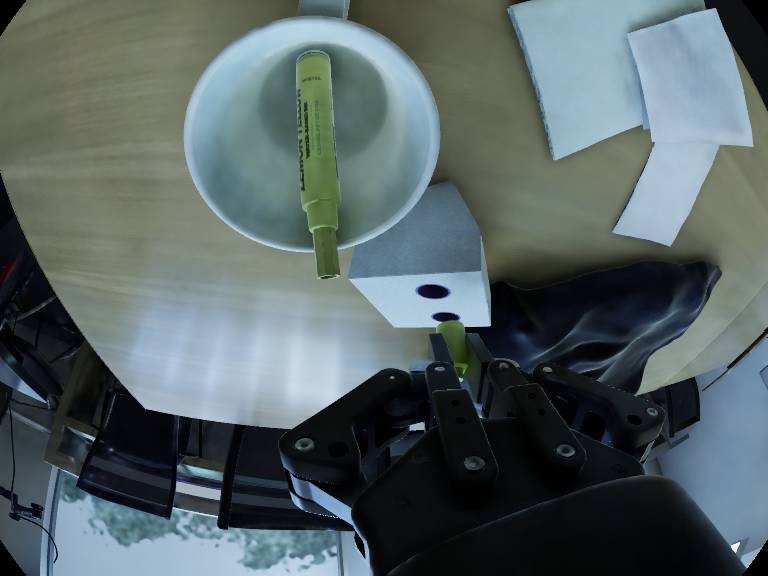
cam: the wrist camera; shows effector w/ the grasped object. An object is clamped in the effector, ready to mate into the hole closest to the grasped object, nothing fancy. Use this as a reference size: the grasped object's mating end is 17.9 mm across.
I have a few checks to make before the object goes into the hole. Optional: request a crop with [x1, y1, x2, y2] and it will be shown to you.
[380, 260, 500, 380]
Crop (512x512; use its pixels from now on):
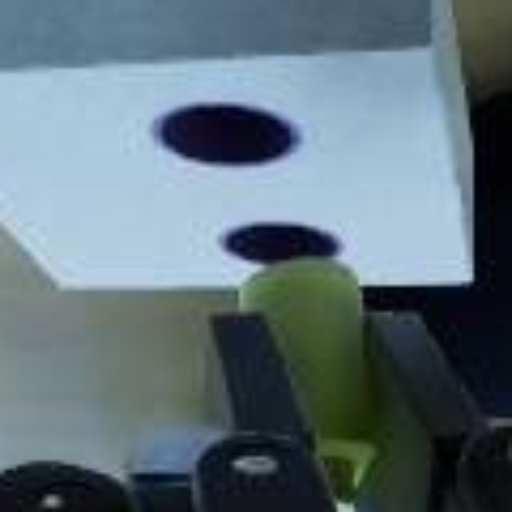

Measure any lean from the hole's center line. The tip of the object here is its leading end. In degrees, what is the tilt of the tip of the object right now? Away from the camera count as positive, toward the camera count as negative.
+10°

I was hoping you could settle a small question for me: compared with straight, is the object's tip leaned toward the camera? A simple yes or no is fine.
No

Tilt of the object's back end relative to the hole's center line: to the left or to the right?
Right

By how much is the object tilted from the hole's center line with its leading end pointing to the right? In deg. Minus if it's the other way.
-7

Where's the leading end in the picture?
(299, 287)

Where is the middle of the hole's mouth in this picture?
(226, 136)

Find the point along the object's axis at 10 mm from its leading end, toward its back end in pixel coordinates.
(306, 354)

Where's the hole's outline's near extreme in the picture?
(226, 105)

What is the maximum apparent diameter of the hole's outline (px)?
133

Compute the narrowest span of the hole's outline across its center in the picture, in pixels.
58

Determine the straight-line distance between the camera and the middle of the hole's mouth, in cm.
19.0 cm

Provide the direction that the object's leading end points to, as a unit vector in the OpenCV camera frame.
[0.03, -0.80, 0.60]

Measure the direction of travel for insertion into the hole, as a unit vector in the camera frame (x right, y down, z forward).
[0.13, -0.89, 0.43]

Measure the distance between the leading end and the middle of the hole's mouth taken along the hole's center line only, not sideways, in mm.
22.1

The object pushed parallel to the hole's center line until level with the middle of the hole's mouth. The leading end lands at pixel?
(307, 137)

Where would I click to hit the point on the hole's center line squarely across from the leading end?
(214, 285)
